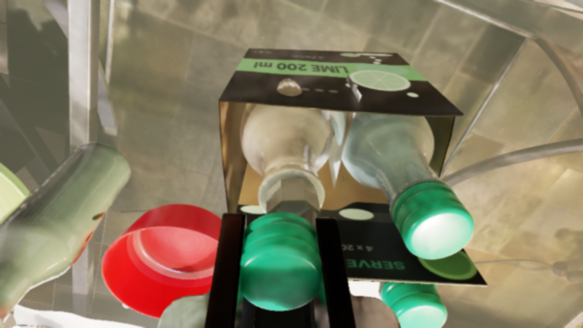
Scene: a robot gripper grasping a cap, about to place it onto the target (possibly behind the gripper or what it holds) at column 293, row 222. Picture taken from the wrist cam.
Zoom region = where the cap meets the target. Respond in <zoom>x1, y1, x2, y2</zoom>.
<zoom>180, 140, 340, 300</zoom>
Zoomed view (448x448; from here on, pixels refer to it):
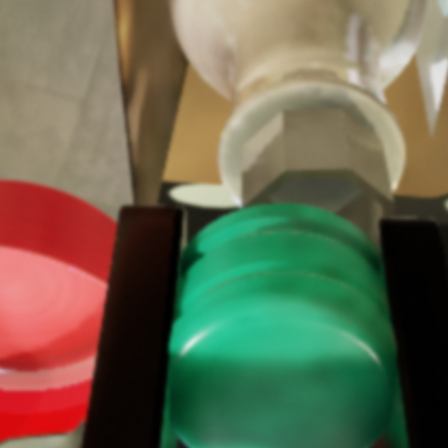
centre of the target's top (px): (317, 230)
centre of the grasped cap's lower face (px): (280, 290)
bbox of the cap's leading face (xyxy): [170, 201, 389, 371]
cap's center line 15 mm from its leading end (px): (281, 388)
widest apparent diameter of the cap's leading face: 219 px
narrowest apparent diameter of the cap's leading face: 170 px
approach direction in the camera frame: [-0.05, -0.51, 0.86]
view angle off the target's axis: 41 deg
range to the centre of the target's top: 12.1 cm
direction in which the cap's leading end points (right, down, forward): [-0.04, -0.46, 0.89]
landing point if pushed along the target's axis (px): (279, 233)

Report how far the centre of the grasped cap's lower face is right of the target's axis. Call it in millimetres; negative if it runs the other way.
-4.9

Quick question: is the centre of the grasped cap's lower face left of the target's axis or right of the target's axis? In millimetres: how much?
left, 4.9 mm

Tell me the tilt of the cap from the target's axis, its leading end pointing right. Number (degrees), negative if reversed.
0

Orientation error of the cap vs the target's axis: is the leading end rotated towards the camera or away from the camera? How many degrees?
away, 3 deg
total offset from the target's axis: 4.9 mm
